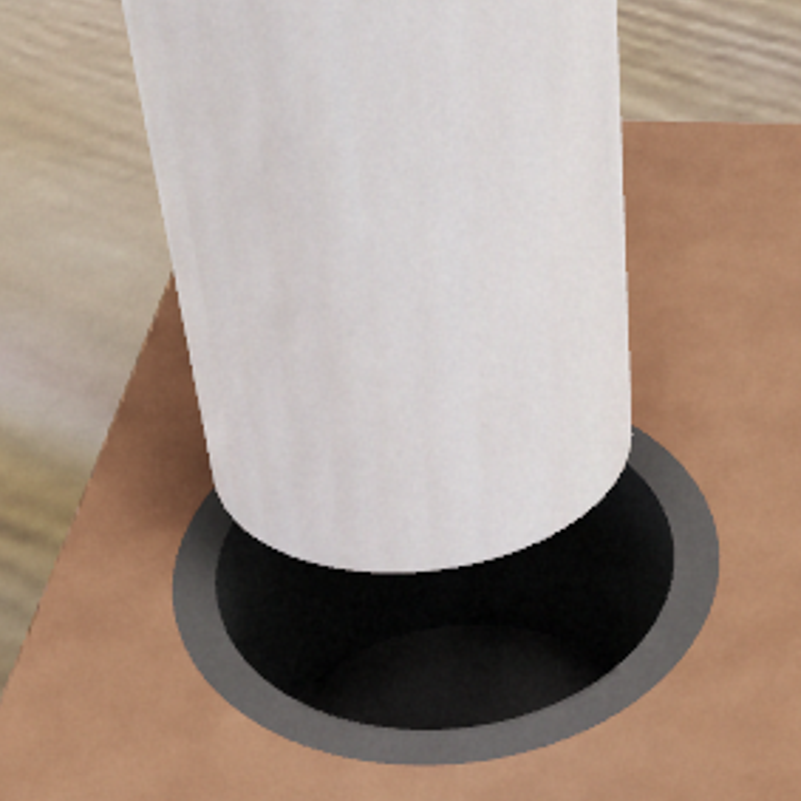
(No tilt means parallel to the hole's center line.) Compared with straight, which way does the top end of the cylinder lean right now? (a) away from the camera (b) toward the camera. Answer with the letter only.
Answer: a
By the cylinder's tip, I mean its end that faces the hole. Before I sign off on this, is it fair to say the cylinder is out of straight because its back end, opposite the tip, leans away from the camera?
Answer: Yes
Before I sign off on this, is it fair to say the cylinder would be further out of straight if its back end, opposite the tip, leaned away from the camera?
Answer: Yes
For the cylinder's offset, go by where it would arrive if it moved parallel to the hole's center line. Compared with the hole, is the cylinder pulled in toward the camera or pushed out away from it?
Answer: Pushed out
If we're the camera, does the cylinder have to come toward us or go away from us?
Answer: toward us
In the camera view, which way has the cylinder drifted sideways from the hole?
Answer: To the left
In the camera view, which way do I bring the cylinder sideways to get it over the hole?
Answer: To the right
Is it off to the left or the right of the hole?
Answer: left
